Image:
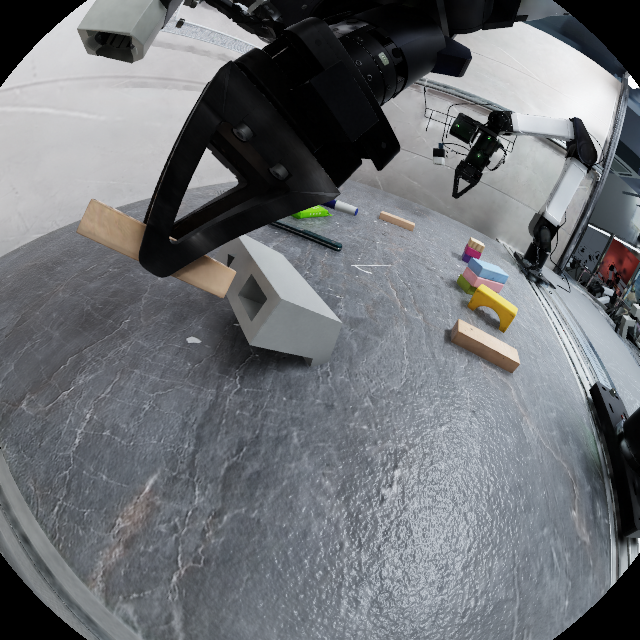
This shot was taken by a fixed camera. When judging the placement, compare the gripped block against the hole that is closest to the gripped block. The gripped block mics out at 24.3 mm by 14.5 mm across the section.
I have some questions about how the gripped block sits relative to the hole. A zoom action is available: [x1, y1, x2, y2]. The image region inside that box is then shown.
[90, 120, 360, 390]
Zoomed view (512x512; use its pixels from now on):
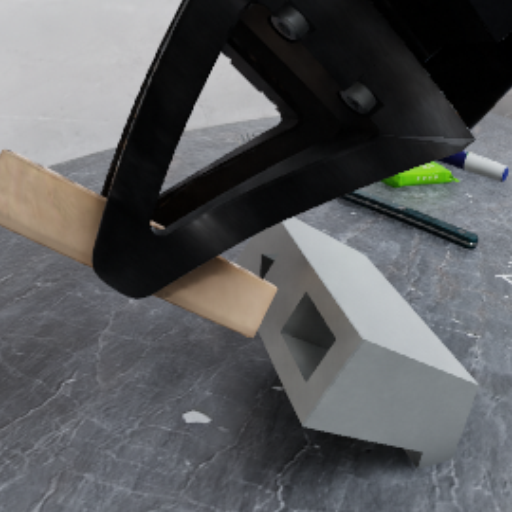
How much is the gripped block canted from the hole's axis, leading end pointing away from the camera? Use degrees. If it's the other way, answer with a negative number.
-2
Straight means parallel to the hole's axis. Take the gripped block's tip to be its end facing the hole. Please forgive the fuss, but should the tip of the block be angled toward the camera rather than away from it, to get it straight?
No
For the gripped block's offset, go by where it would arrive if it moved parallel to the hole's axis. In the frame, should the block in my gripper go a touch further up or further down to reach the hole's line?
down
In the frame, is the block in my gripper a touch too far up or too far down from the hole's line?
up
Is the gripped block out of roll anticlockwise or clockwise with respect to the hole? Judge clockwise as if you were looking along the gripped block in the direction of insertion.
Anticlockwise
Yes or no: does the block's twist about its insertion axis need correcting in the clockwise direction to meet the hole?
Yes
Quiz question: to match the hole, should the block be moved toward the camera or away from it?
Toward it
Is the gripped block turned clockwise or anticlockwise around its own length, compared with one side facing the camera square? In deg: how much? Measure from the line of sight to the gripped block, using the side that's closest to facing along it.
4 degrees clockwise
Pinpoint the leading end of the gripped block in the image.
(250, 302)
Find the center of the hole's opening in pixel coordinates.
(305, 335)
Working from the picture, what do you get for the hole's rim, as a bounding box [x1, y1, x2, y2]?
[279, 291, 336, 383]
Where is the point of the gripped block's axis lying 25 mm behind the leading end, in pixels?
(170, 264)
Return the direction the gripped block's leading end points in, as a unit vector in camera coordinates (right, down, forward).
[0.62, 0.31, 0.72]
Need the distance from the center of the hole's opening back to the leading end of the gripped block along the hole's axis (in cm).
1.74
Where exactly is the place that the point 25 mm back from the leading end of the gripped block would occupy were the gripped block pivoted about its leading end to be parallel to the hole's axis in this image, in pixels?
(169, 271)
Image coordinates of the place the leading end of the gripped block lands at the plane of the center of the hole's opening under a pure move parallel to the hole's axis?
(300, 322)
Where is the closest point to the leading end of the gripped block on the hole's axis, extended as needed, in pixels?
(254, 316)
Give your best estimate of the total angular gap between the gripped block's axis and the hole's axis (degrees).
5
